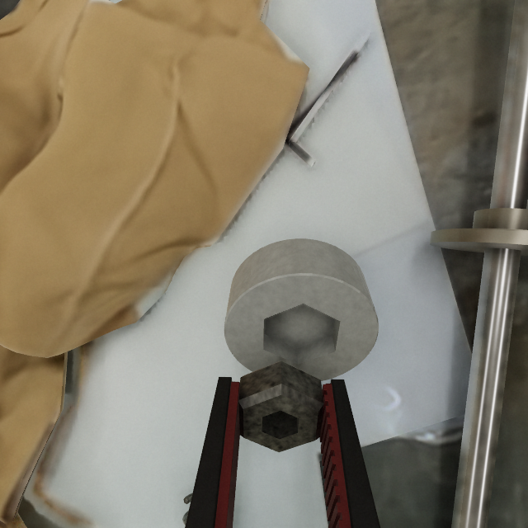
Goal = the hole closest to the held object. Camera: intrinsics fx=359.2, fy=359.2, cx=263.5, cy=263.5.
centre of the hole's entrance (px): (300, 335)
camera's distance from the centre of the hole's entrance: 15.5 cm
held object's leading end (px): (279, 391)
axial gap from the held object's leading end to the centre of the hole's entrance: 19.4 mm
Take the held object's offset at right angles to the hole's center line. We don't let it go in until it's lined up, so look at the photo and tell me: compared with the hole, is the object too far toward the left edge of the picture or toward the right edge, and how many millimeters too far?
Toward the left edge, 9.2 mm
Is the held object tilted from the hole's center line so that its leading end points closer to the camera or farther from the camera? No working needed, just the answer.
farther
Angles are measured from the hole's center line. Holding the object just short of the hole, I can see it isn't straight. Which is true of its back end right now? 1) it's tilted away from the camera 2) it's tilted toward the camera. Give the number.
2
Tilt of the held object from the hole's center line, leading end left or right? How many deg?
0 degrees
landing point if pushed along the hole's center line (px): (279, 353)
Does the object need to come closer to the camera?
Yes.
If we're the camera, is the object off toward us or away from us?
away from us
